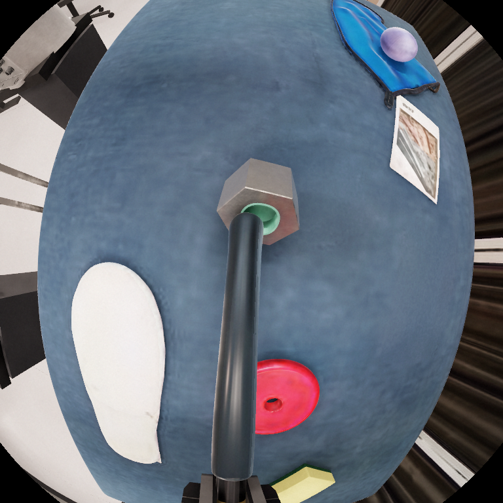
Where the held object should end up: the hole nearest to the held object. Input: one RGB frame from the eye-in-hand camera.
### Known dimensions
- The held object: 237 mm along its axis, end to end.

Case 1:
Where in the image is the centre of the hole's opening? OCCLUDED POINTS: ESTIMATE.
(259, 220)

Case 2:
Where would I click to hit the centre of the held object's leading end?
(246, 224)

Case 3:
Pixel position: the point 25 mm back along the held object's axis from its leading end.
(244, 258)

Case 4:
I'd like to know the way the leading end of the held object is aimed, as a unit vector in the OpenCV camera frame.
[0.04, -0.82, 0.57]

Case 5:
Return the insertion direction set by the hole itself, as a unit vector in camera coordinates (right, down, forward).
[0.10, -0.82, 0.56]

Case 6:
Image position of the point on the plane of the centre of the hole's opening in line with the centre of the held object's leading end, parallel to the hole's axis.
(247, 220)

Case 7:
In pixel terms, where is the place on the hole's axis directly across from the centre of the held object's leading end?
(258, 224)

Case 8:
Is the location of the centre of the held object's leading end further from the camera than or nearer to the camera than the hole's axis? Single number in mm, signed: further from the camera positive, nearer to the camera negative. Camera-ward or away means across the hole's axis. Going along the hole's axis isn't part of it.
1.3

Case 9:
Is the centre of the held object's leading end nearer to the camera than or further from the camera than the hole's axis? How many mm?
1.3 mm further

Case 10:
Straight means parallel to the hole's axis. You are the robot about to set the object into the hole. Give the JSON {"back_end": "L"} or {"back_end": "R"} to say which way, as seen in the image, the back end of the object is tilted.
{"back_end": "R"}

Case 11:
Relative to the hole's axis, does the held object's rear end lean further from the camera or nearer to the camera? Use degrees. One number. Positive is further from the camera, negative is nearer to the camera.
-1
